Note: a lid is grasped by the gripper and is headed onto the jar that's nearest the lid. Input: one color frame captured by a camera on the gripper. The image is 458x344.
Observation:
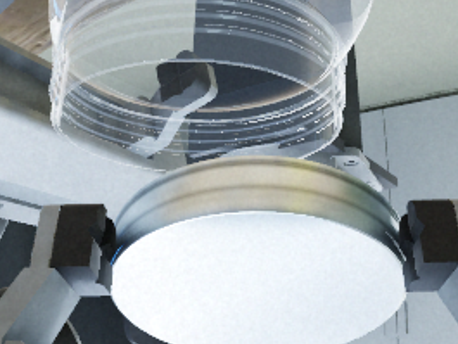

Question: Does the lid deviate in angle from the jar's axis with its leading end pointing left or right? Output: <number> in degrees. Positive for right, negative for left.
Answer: 2
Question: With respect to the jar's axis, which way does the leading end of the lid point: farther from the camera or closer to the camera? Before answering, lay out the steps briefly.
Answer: If it were straight, the lid would be seen about 82° from end-on
It's seen about 57° from end-on
Its back end leans 82 - 57 = 25° closer to the camera, so its leading end points farther from the camera
Answer: Farther
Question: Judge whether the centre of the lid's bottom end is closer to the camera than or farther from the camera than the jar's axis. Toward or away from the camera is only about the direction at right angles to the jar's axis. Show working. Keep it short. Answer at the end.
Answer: Leading end at [257, 256], jar at [196, 130]
Gap along the axis ≈ 30.0 mm
Pushed straight on, it lands at [256, 156]
Its miss has a component of 25.8 px farther from the camera
Scale that way ≈ 1.23 px/mm
Offset = 25.8 / 1.23 = 21.0 mm
Answer: Farther
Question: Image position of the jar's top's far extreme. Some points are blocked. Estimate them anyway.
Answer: [202, 173]
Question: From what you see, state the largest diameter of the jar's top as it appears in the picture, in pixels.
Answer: 291 px
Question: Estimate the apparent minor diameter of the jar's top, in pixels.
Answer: 114 px
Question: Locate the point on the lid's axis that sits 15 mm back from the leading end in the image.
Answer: [258, 302]
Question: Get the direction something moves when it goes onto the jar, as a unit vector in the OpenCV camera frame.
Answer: [-0.03, -0.98, 0.20]
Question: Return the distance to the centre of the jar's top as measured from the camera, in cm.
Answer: 13.9 cm
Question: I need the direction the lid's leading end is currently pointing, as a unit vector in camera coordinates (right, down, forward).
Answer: [-0.04, -0.80, 0.60]
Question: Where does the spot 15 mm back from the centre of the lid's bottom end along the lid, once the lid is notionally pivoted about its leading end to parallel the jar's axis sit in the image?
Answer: [258, 308]
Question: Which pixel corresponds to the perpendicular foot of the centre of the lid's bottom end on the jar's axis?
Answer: [194, 244]
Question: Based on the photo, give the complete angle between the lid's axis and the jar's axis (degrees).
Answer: 25 degrees
